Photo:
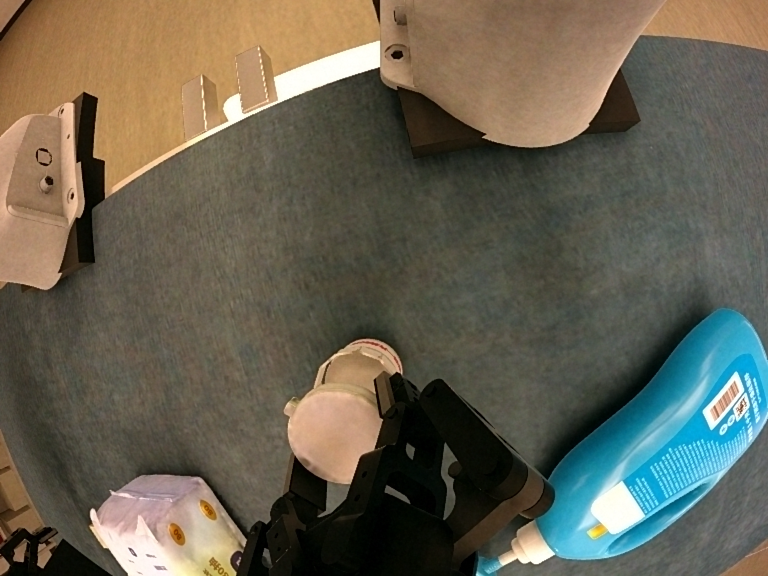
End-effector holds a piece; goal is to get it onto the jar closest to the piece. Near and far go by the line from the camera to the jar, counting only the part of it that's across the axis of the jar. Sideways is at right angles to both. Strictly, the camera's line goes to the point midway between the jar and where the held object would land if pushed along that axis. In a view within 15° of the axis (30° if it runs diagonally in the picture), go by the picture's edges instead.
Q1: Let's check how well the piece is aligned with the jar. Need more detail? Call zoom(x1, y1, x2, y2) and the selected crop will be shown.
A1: zoom(230, 310, 410, 490)
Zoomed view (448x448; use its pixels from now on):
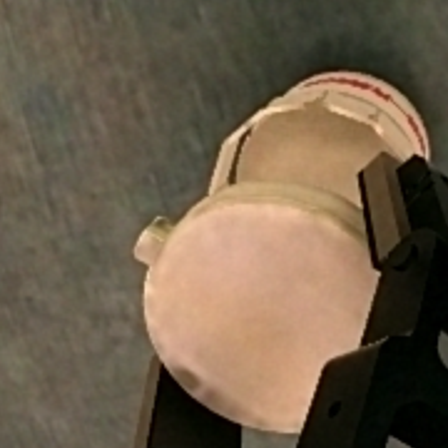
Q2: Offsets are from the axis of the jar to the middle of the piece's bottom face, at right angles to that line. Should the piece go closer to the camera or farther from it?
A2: Closer
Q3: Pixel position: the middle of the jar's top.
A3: (312, 206)
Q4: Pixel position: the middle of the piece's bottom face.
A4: (284, 296)
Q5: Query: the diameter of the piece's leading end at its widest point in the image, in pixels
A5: 253 px
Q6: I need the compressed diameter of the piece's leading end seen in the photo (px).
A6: 216 px
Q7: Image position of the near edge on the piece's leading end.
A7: (341, 194)
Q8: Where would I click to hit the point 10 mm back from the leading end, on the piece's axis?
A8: (274, 316)
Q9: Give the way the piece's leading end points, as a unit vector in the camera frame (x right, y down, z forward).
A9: [0.10, -0.04, 0.99]
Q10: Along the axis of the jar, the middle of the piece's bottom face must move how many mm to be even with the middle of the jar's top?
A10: 28 mm
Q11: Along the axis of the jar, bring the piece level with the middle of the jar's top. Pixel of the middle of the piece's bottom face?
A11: (311, 245)
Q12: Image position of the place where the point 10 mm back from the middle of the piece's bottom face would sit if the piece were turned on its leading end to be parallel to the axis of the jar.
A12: (272, 317)
